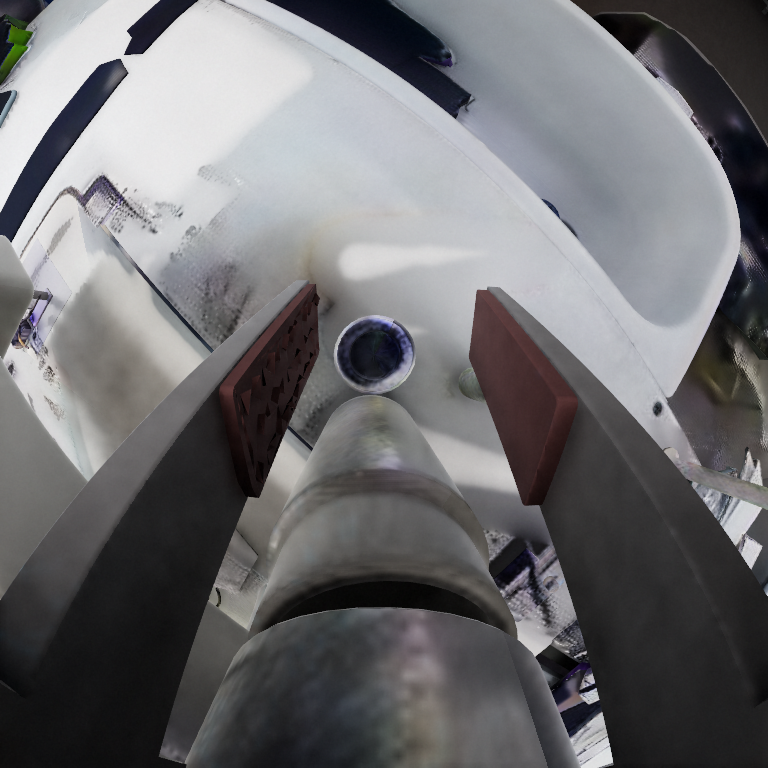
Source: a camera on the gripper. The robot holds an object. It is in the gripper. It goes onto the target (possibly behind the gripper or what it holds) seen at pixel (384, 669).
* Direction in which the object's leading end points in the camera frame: [0.02, -0.13, 0.99]
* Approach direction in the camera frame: [-0.05, -0.09, 0.99]
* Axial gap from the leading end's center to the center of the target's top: 4.1 mm
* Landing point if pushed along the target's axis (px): x=384, y=697

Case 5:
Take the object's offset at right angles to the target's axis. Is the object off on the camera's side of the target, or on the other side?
the other side

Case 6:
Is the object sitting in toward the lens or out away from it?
out

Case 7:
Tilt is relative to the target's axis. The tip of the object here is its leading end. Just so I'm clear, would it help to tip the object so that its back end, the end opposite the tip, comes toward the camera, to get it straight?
Yes

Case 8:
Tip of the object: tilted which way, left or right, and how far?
4° to the right

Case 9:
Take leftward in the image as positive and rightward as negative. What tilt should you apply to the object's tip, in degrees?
4°
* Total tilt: 4°
